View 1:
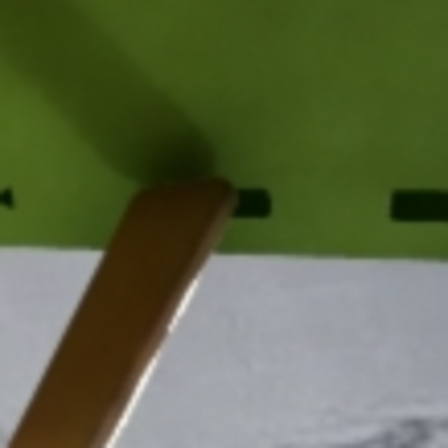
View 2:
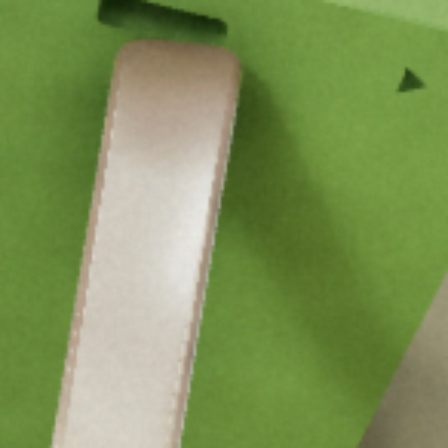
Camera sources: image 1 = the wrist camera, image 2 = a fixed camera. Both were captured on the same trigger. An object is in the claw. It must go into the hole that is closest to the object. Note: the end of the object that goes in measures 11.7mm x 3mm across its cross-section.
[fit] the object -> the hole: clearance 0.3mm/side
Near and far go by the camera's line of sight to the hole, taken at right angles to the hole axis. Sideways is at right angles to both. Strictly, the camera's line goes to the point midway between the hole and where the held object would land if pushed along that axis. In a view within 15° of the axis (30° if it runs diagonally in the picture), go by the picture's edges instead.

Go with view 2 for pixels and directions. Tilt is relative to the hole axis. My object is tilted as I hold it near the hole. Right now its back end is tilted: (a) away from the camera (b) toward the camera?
b
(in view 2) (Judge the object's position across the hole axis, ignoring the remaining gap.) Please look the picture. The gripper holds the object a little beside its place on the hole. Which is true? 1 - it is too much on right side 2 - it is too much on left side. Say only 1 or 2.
1
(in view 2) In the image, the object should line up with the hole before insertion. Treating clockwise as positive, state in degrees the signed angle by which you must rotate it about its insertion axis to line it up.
+10°
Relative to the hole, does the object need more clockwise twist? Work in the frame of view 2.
Yes.
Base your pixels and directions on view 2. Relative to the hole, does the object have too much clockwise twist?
No.
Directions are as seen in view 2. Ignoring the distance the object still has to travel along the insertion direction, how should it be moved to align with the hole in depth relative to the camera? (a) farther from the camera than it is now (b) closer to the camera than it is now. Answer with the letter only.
b
